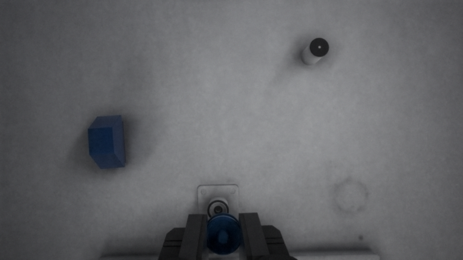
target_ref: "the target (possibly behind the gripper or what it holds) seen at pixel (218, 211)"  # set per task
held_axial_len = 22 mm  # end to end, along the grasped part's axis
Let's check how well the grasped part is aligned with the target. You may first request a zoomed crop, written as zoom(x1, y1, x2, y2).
zoom(180, 160, 280, 260)
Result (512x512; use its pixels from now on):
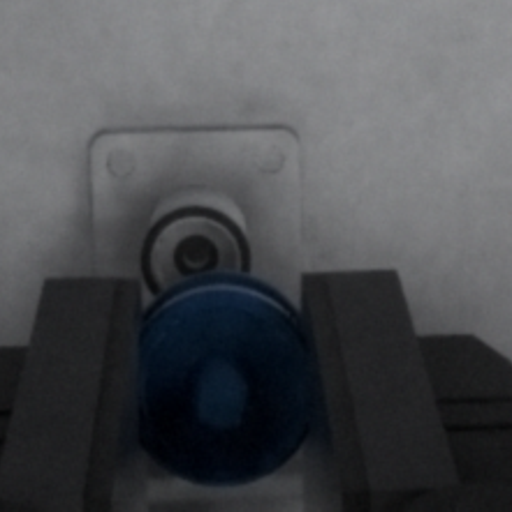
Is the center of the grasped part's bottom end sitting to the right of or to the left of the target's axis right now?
right
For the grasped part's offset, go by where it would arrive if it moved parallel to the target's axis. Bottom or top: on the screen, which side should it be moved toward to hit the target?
top
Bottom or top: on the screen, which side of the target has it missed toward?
bottom
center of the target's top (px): (195, 262)
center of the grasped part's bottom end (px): (219, 364)
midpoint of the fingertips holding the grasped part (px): (224, 443)
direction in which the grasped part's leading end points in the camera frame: [-0.02, 0.13, 0.99]
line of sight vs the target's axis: 7.6°
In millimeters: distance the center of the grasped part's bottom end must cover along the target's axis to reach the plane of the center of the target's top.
Hard to tell from nearly end-on: about 0 to 5 mm. A look from the side would settle it.
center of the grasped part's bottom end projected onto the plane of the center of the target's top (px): (219, 362)
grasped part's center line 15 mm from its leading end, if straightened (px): (220, 404)
